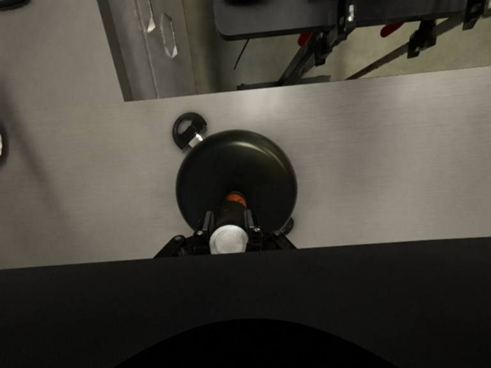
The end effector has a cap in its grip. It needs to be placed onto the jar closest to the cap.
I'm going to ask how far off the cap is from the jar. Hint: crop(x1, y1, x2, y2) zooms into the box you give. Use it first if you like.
crop(170, 190, 270, 290)
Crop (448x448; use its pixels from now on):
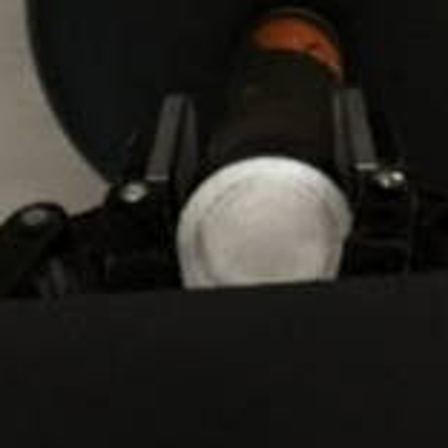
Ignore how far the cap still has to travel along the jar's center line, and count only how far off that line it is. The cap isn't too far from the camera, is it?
No, it isn't.
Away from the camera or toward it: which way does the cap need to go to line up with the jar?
away
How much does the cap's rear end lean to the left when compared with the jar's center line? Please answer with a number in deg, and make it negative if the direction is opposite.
-4
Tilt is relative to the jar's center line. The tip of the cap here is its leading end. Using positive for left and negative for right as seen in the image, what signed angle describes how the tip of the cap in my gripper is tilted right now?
4°
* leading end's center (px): (267,211)
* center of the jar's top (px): (275,177)
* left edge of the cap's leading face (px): (182,206)
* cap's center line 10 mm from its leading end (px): (267,234)
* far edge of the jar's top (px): (267,236)
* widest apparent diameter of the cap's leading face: 167 px
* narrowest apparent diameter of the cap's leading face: 150 px
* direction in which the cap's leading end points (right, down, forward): [-0.09, -0.21, 0.97]
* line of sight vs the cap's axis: 30 degrees
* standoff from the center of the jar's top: 0.032 m
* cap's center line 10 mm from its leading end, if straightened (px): (263,237)
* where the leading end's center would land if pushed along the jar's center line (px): (275,145)
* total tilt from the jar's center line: 7 degrees
